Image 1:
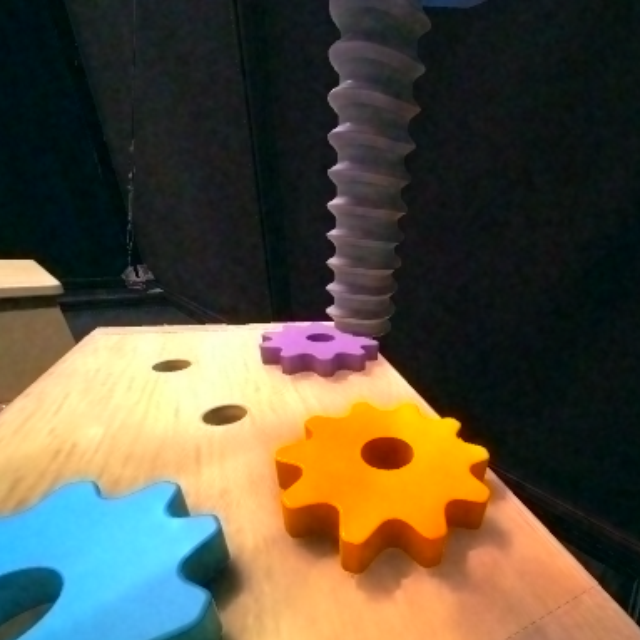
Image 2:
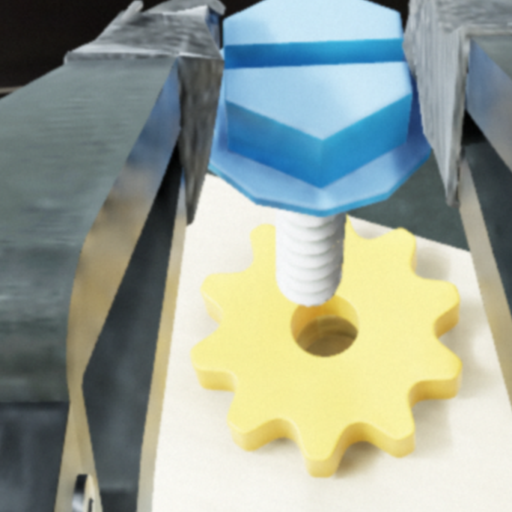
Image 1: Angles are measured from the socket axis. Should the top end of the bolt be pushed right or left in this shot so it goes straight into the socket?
Left.
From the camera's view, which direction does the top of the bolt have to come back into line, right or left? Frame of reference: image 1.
Left
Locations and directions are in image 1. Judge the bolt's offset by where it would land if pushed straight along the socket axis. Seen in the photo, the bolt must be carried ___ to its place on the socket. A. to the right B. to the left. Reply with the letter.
A
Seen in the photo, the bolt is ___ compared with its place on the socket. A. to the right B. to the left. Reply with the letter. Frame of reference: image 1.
B
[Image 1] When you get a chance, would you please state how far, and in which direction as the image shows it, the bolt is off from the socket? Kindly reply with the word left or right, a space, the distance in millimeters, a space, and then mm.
left 6 mm
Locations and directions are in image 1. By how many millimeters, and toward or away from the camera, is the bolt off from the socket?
5 mm toward the camera.
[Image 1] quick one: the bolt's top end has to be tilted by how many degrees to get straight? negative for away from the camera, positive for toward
-4°
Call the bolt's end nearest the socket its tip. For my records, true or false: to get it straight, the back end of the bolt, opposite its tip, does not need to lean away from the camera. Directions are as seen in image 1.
False
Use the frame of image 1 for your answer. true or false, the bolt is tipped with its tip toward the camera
false
